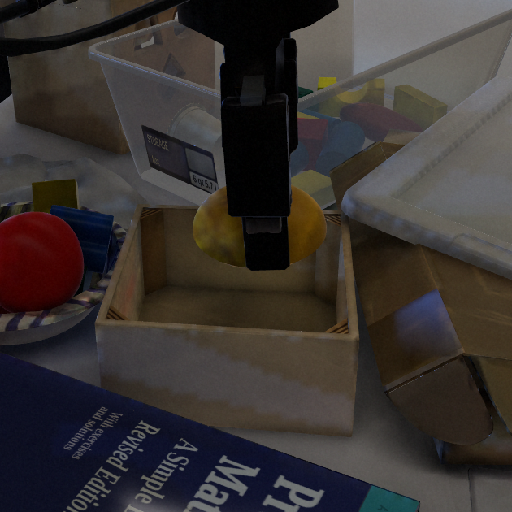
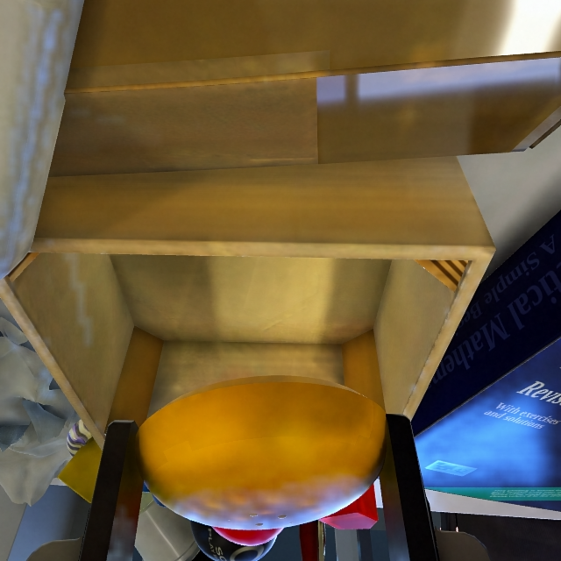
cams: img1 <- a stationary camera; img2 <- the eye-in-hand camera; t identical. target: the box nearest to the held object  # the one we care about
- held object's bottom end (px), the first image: (259, 234)
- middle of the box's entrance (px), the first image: (232, 262)
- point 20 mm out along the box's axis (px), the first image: (232, 231)
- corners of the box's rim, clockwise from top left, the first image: (142, 207), (341, 213), (349, 333), (103, 320)
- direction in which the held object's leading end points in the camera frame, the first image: [0.10, 0.84, 0.53]
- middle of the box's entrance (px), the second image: (240, 381)
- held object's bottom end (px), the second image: (263, 429)
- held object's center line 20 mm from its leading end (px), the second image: (267, 503)
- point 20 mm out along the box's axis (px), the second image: (236, 436)
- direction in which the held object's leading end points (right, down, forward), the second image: [-0.08, -0.76, 0.65]
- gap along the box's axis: 24.4 mm
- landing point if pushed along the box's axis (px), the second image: (266, 358)
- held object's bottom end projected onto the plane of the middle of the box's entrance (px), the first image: (258, 272)
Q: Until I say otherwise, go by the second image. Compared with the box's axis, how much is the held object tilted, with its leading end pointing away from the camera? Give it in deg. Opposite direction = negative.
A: -1
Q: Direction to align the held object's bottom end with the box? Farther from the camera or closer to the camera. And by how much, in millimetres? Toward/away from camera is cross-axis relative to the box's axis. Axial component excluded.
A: farther, 15.5 mm
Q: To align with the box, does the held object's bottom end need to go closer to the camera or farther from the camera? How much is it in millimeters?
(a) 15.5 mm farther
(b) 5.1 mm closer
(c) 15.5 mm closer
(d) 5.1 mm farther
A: a
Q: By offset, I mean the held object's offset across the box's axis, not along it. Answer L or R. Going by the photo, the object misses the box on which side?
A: R
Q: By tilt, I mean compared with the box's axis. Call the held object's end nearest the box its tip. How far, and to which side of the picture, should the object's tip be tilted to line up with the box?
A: 5° to the right
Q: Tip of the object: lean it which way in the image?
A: Right
